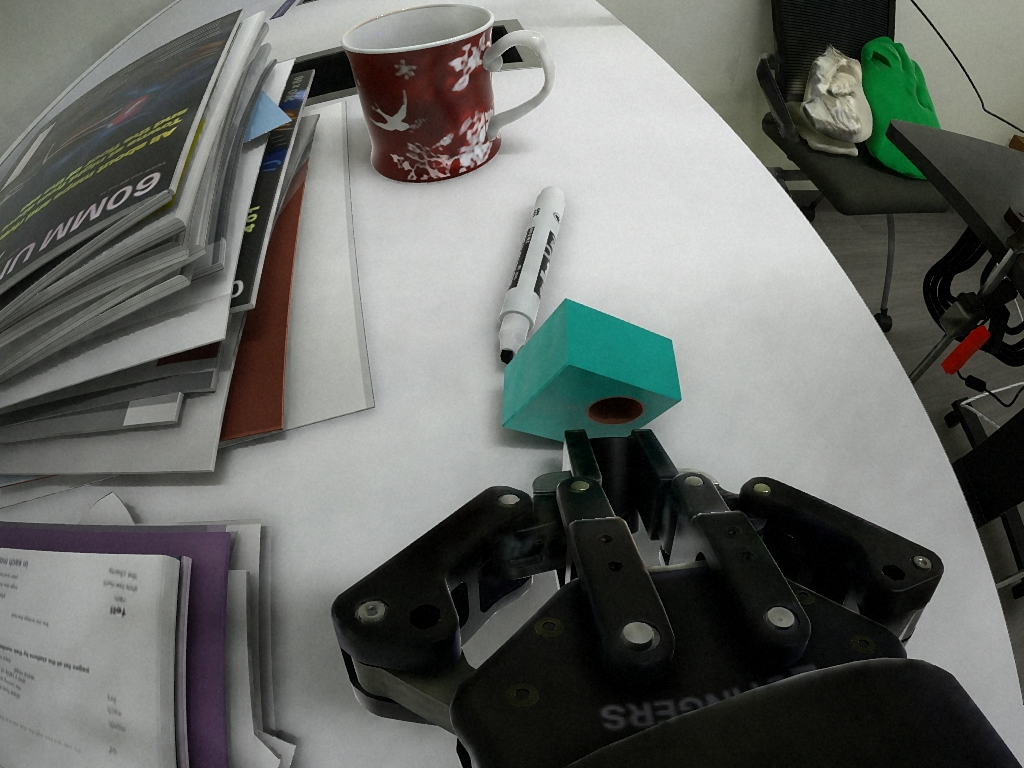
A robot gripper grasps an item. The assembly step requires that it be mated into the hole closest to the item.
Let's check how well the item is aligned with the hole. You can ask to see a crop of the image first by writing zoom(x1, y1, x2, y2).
zoom(540, 350, 730, 540)
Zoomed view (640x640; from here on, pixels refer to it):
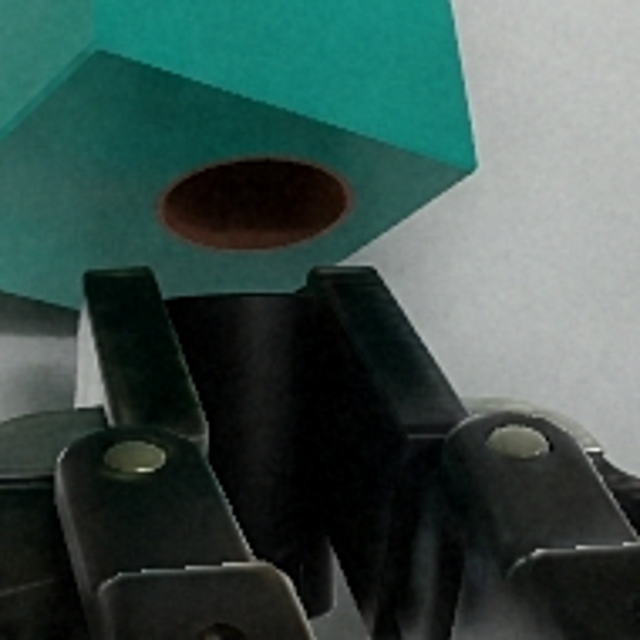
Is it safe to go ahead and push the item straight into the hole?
No. Swing the item's back end 2 deg right and 23 deg towards the camera, pivoting on its leading end. Shift the item 2.3 mm right and 4.4 mm towards the camera. Then guide it straight in.
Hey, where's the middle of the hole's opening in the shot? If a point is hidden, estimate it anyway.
(254, 206)
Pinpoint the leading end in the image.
(238, 296)
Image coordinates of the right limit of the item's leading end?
(320, 293)
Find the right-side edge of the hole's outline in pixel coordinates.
(347, 199)
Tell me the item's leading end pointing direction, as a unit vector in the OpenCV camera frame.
[-0.01, -0.99, 0.16]
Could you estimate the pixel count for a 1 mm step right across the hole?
9.9
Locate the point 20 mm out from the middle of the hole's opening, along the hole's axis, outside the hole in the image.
(267, 389)
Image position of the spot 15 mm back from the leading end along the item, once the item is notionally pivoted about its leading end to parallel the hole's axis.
(246, 435)
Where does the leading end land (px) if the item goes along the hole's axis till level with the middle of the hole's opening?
(234, 229)
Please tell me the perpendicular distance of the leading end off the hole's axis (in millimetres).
5.0
